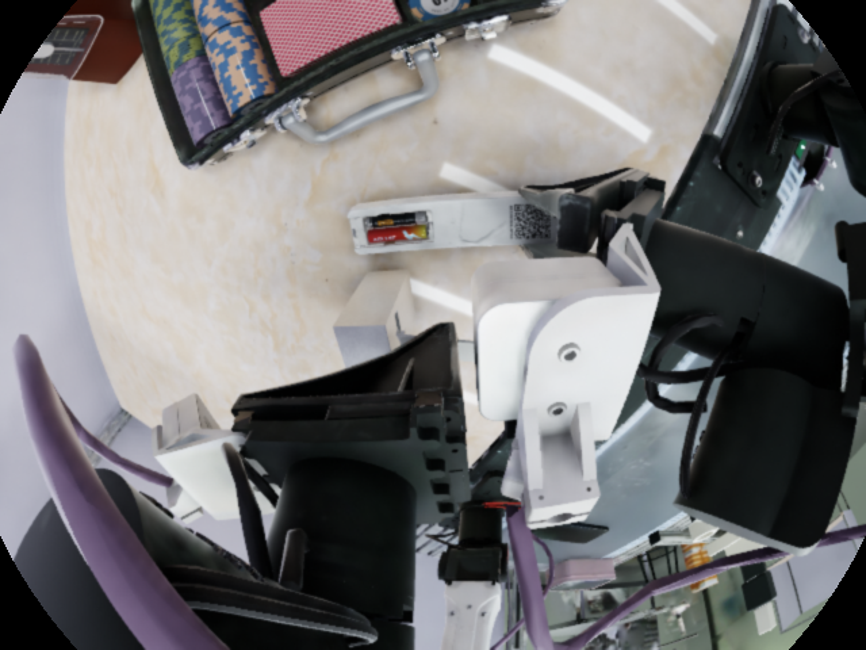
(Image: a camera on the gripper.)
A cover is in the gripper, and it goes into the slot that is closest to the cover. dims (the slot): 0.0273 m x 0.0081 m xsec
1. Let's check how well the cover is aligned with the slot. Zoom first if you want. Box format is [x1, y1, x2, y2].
[350, 260, 490, 400]
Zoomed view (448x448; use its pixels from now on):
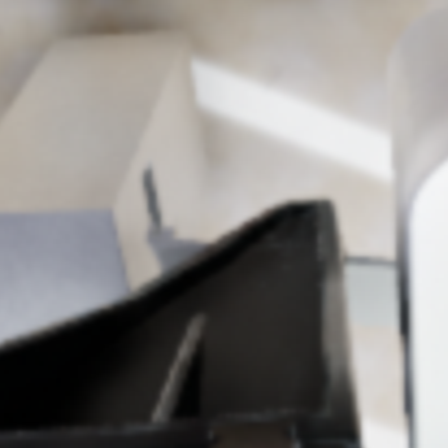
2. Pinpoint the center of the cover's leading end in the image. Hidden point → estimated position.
[166, 265]
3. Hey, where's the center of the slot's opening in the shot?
[156, 221]
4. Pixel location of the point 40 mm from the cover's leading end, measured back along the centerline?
[359, 284]
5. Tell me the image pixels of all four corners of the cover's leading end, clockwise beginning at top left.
[149, 222], [187, 284], [181, 304], [142, 243]
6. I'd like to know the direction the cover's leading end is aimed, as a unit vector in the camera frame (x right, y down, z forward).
[-0.94, -0.07, 0.34]
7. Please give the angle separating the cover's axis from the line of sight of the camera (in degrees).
65.0°
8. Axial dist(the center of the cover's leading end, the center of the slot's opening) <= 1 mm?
no
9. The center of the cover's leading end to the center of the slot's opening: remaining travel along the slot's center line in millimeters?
6.0 mm
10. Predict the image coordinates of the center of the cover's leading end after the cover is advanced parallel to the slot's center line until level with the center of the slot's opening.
[137, 265]
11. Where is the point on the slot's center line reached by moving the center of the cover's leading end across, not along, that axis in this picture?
[183, 220]
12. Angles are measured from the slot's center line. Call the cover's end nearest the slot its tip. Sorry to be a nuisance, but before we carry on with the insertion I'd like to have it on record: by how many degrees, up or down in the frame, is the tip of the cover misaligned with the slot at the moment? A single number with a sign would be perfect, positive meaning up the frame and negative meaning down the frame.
+6.0°
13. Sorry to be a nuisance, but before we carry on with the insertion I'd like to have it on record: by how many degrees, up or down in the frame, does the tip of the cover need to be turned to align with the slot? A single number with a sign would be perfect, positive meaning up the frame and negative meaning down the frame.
-6.0°
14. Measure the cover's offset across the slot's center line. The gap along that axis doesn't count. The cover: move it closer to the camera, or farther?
Farther
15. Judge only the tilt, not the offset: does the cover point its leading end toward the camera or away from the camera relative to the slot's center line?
away
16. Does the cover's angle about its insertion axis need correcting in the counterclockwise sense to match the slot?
No.
